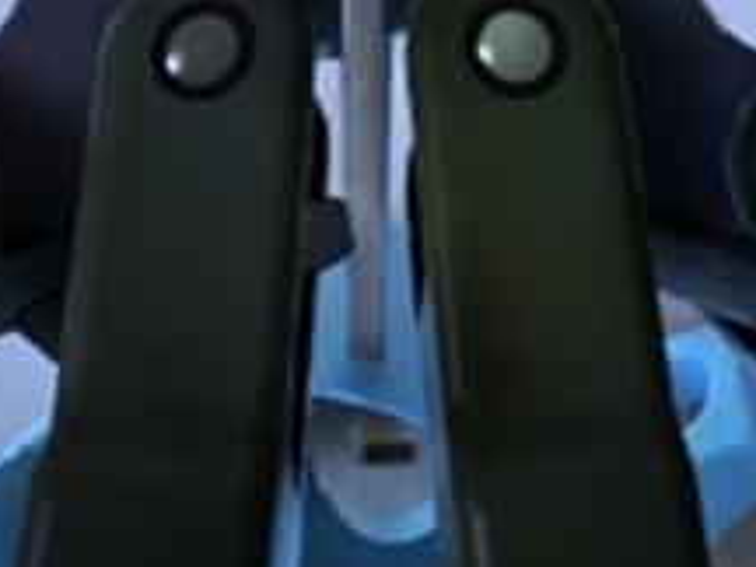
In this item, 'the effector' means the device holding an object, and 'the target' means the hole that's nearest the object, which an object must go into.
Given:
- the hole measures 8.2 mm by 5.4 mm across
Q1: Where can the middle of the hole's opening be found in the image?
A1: (383, 441)
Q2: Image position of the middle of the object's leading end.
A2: (365, 358)
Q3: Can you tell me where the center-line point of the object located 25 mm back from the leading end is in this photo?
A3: (366, 285)
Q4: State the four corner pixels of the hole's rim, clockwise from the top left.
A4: (351, 420), (414, 417), (415, 462), (351, 465)
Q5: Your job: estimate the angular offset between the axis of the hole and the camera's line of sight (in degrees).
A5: 9
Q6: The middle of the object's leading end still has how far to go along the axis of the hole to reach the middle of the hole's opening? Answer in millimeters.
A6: Can't tell exactly from nearly end-on: probably 17 to 44 mm. A side view would settle it.
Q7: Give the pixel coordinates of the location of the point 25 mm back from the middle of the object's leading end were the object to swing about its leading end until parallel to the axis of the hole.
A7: (349, 316)
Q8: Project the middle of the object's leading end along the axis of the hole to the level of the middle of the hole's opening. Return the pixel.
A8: (377, 389)
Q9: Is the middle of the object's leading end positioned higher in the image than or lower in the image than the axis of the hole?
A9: higher
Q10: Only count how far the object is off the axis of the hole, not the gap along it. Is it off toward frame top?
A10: Yes
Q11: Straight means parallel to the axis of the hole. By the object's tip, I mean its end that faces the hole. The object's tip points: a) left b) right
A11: a
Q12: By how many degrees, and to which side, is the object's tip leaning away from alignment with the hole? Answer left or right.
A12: 4 degrees, left
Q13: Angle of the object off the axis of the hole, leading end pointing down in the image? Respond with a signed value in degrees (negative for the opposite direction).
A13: 8
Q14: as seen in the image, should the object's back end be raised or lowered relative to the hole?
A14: it should be lowered.
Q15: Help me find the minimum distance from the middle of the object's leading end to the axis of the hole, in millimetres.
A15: 6.3
